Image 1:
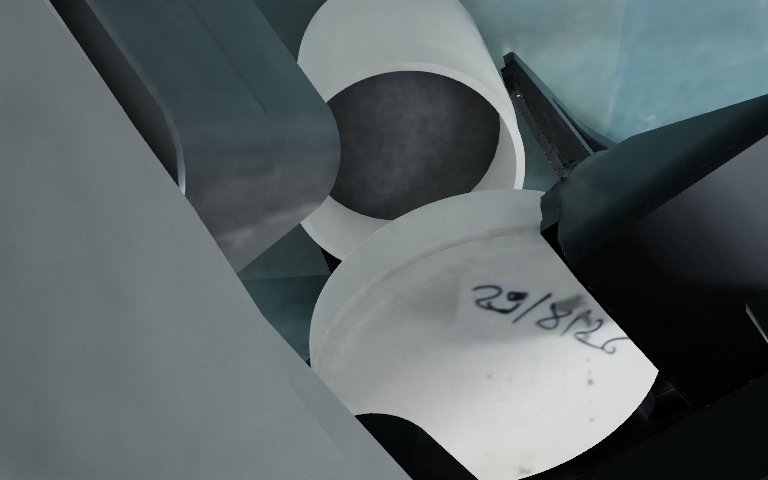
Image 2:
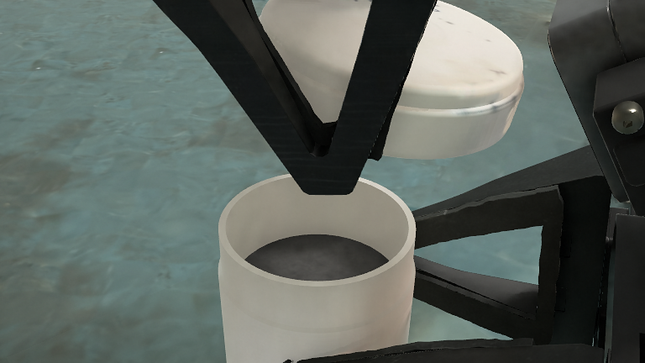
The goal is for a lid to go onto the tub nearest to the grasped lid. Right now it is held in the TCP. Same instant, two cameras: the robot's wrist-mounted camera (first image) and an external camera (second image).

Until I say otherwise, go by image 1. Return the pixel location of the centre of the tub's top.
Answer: (405, 176)

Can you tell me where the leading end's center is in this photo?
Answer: (476, 323)

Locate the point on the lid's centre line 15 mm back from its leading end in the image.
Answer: (496, 384)

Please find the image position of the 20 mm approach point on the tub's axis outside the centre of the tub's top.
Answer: (412, 223)

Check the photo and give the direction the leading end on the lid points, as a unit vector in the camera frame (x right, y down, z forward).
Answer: [-0.15, -0.62, 0.77]

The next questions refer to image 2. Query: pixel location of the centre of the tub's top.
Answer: (317, 221)

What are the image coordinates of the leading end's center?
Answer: (379, 90)

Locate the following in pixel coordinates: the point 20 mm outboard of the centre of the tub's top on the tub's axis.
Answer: (317, 157)

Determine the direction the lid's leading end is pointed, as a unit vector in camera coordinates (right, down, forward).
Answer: [-0.16, 0.82, 0.54]

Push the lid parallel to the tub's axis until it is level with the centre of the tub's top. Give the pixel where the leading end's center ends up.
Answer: (371, 226)

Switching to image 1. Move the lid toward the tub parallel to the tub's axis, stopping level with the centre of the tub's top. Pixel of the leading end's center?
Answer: (452, 214)

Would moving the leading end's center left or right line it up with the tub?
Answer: left

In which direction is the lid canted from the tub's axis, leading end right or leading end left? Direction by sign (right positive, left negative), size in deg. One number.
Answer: -5

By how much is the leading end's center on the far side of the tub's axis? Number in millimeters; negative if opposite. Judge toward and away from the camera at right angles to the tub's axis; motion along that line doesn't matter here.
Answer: +11.9

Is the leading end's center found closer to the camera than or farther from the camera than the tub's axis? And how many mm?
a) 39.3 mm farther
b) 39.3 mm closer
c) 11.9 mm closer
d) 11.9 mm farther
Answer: d

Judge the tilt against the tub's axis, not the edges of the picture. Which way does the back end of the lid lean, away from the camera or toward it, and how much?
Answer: Away from the camera, 7 degrees.

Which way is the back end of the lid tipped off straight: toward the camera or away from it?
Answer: The back end is tipped away from the camera.

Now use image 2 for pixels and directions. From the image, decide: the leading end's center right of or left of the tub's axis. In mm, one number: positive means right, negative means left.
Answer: +14.7

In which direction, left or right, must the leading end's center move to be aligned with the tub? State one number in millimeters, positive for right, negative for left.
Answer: -14.7
